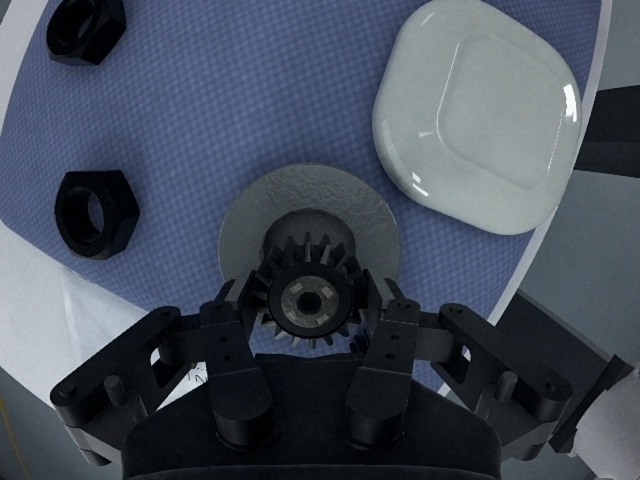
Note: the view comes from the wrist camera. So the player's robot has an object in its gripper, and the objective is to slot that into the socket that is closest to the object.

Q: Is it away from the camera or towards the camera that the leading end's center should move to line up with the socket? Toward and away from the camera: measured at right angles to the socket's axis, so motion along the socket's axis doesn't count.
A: towards
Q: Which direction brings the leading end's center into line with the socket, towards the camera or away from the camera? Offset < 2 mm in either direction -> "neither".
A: towards
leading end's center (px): (310, 283)
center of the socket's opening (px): (309, 258)
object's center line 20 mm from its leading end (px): (309, 300)
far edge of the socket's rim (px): (308, 303)
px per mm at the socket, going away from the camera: 1.8
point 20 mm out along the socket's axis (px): (308, 270)
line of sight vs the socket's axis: 17 degrees
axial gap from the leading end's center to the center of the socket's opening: 18.1 mm
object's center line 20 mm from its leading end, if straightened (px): (309, 300)
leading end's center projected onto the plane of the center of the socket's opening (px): (310, 271)
